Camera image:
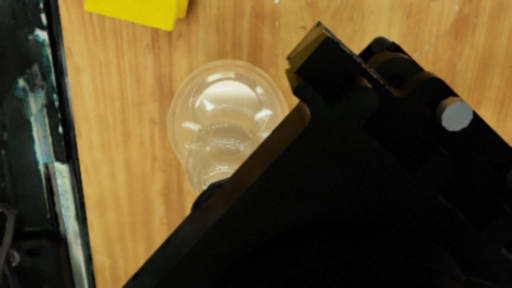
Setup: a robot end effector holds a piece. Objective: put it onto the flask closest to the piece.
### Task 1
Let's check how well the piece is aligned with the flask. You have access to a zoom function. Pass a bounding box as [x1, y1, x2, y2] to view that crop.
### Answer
[170, 80, 310, 220]
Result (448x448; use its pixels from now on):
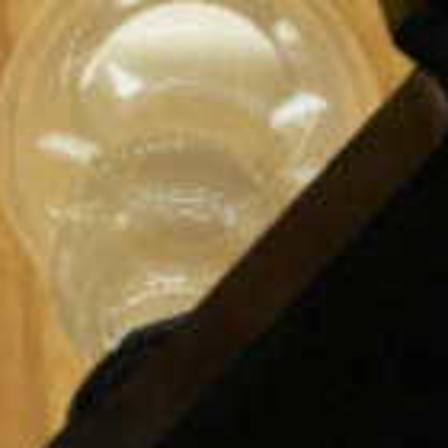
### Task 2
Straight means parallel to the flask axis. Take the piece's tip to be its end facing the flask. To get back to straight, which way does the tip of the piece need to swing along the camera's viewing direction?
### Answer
Away from the camera
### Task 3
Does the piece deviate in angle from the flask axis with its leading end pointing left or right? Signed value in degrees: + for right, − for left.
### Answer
1
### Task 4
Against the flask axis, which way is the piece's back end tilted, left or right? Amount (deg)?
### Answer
1 degree left
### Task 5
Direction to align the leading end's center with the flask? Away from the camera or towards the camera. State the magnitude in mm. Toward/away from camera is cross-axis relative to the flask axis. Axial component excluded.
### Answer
1 mm away
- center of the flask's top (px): (193, 204)
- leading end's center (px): (177, 245)
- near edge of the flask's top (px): (191, 120)
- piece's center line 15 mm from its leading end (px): (177, 293)
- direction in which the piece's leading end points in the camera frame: [-0.06, -0.44, 0.90]
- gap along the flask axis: 21 mm
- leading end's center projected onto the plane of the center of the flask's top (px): (176, 200)
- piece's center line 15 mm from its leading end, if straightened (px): (177, 282)
